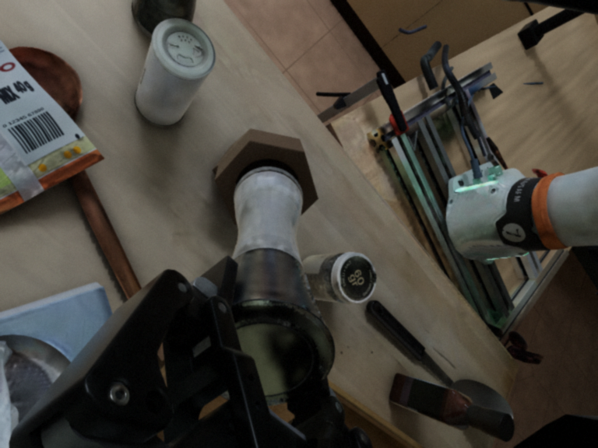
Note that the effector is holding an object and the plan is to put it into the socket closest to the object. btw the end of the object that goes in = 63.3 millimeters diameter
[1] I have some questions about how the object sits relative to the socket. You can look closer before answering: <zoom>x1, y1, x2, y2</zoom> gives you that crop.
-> <zoom>140, 90, 470, 420</zoom>
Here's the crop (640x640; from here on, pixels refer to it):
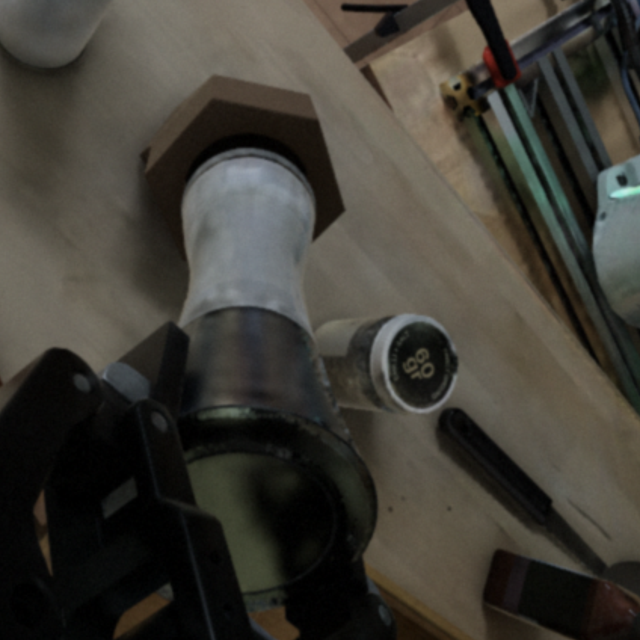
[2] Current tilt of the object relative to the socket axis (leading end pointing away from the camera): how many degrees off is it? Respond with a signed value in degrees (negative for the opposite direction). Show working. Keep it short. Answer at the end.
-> If it were straight, the object would be seen about 26° from end-on
It's seen about 22° from end-on
Its tail end leans 26 - 22 = 4° closer to the camera, so its leading end points farther from the camera
Answer: 4
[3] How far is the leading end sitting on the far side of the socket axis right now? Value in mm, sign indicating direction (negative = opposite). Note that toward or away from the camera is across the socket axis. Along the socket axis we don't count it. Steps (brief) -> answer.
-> Leading end at (249, 212), socket at (248, 193)
Gap along the axis ≈ 27.8 mm
Pushed straight in, it lands at (247, 188)
Its miss has a component of 4.9 px closer to the camera
Scale that way ≈ 1.81 px/mm
Offset = 4.9 / 1.81 = 2.7 mm
Answer: -2.7
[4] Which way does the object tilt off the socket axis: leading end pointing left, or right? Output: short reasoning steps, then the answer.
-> Leading end at (249, 212)
50 mm back along its center line: (247, 258)
If it were straight, that would be at (253, 265)
The difference has a component of 5.1 px left
At about 2.44 px/mm, that's 5.1 / 2.44 = 2.1 mm
Its tail end leans asin(2.1 / 50) = 2° that way, so its leading end points right
Answer: right
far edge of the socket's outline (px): (252, 248)
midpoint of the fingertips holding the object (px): (238, 416)
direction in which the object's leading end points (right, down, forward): [-0.06, -0.44, 0.90]
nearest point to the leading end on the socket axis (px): (249, 217)
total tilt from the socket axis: 4°
